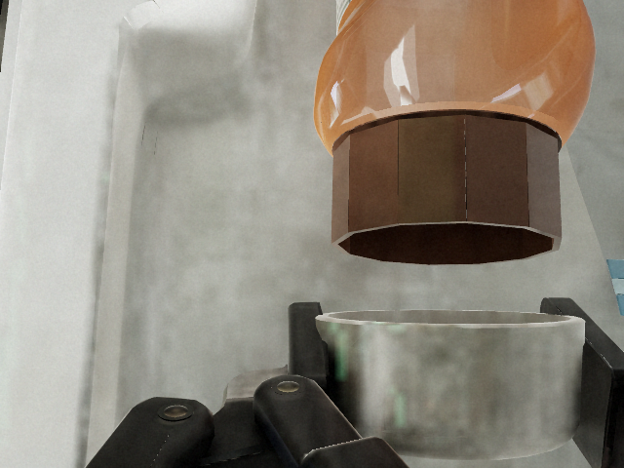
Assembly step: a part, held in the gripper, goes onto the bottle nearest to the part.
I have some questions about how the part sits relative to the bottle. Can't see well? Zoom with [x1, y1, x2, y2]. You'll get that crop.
[244, 88, 624, 468]
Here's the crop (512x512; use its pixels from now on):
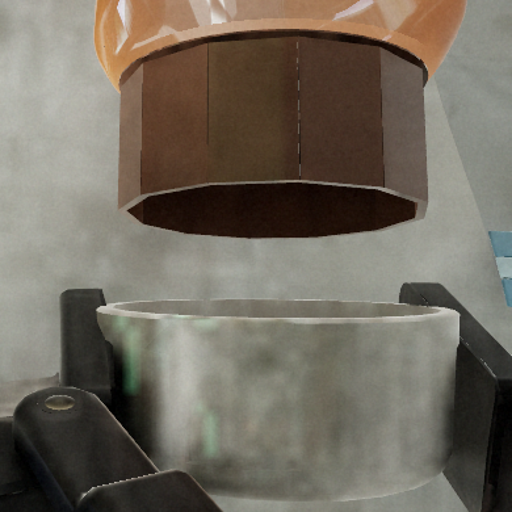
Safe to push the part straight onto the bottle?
Not yet. Swing the part's back end 9° nearer to the camera, pivoting on its leading end. Then slide it straight on.
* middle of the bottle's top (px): (269, 215)
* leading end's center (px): (271, 307)
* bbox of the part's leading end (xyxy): [96, 298, 458, 319]
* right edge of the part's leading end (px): (457, 309)
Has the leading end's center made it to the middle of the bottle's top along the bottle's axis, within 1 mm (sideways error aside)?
no
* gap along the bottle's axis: 14.4 mm
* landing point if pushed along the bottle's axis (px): (271, 215)
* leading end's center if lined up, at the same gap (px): (270, 307)
